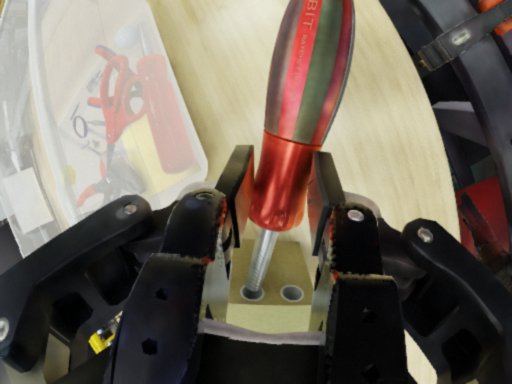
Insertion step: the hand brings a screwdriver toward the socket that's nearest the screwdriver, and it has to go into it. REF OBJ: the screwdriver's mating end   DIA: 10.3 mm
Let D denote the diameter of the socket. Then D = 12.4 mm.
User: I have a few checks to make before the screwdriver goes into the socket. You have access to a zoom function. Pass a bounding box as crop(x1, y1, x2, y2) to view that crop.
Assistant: crop(200, 210, 300, 310)
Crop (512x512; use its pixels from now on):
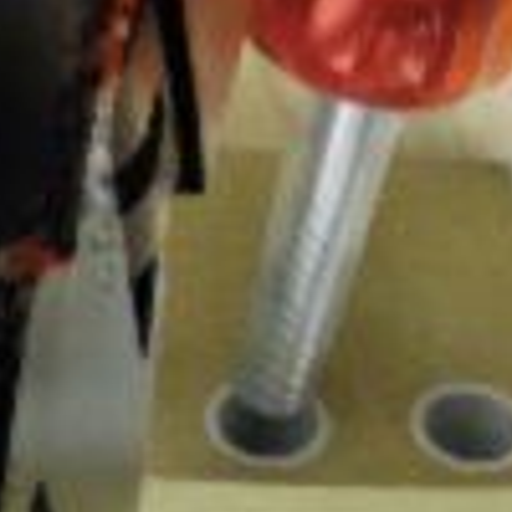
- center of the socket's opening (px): [267, 420]
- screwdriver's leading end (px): [272, 386]
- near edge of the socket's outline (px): [263, 457]
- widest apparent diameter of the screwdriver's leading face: 86 px
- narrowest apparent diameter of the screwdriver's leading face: 61 px
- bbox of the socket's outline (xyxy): [216, 384, 318, 458]
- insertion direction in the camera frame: [-0.10, 0.92, 0.39]
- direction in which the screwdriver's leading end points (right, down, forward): [-0.19, 0.88, 0.43]
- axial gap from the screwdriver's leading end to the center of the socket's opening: 4.3 mm
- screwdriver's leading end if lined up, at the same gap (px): [271, 396]
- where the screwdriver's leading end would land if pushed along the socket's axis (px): [269, 410]

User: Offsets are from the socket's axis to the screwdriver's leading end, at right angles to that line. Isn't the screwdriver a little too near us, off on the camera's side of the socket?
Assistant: No

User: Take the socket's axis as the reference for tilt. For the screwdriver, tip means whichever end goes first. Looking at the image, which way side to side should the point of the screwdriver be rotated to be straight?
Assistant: Right

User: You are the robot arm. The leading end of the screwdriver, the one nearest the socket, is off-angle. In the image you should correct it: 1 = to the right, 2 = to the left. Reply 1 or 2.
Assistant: 1

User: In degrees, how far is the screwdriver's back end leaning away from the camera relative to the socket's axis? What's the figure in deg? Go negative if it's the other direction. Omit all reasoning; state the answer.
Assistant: -3

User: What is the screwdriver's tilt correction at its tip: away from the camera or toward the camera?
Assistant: The tip needs 3° toward the camera.
